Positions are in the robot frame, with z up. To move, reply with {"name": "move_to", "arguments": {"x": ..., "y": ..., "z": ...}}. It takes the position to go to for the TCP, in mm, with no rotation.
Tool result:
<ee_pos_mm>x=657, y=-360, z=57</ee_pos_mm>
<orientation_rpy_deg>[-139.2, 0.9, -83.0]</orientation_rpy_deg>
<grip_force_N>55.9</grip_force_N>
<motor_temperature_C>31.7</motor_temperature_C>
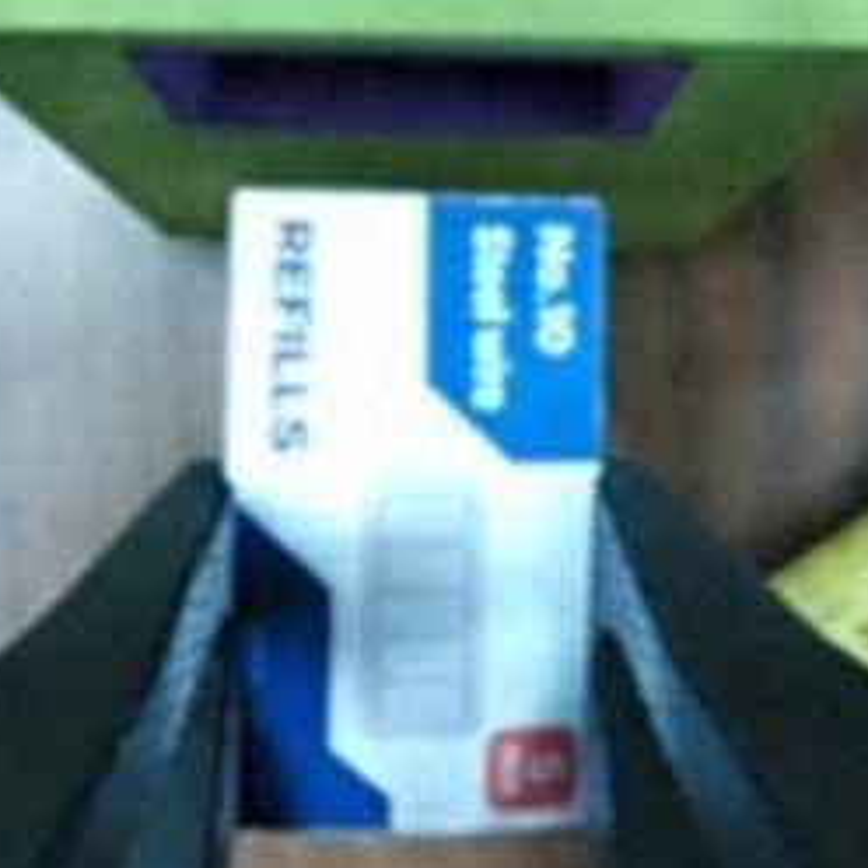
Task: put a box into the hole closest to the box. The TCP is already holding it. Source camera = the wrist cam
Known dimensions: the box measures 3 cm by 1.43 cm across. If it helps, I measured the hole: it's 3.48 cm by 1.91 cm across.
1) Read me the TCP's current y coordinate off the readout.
-360
